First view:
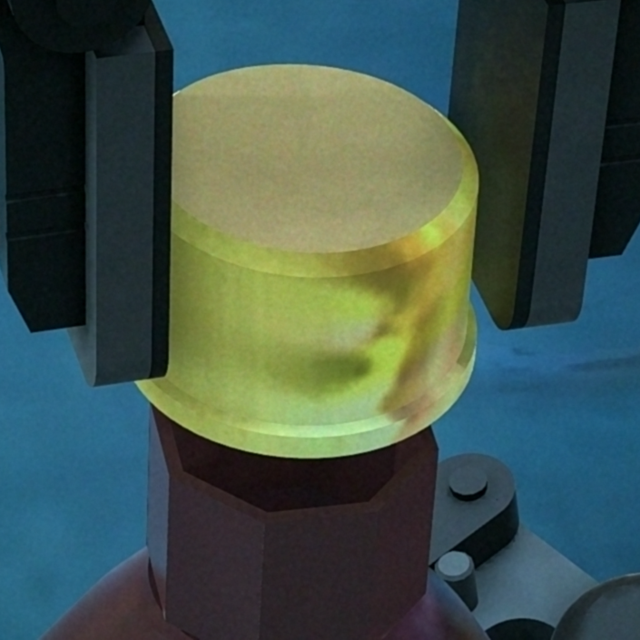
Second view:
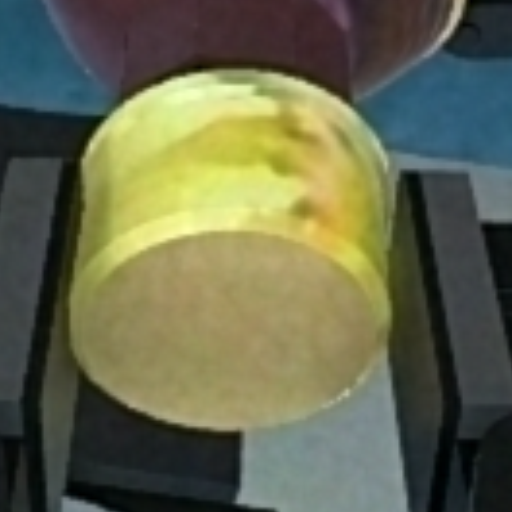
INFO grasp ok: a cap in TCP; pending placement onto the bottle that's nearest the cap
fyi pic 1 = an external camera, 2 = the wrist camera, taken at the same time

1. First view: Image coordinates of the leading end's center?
x=298, y=345
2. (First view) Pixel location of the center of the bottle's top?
x=294, y=424
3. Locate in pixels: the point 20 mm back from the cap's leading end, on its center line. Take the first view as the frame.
x=309, y=177
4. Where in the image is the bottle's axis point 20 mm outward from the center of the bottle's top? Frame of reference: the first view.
x=302, y=261
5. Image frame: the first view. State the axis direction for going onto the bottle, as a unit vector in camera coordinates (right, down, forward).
[-0.03, 0.77, 0.64]
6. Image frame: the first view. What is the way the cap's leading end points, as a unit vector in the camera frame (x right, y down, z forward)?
[-0.05, 0.76, 0.64]
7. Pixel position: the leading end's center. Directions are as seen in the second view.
x=236, y=190
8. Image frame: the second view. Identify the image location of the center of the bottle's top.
x=233, y=155
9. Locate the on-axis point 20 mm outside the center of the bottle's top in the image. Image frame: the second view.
x=229, y=272
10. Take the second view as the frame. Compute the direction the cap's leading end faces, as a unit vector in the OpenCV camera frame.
[-0.08, -0.65, 0.75]
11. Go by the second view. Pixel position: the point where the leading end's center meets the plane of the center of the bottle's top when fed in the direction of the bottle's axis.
x=237, y=144
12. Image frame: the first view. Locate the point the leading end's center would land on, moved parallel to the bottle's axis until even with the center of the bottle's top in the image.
x=294, y=413
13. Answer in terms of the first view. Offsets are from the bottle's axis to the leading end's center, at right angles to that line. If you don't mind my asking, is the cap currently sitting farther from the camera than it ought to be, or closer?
farther
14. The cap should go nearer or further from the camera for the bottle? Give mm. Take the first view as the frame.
Nearer, 1.7 mm.
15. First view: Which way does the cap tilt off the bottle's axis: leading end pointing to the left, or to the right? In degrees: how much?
left, 1°
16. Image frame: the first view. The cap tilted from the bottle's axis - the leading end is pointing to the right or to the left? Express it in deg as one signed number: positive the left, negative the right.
1
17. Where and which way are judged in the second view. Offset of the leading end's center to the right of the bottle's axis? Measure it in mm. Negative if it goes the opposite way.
0.5
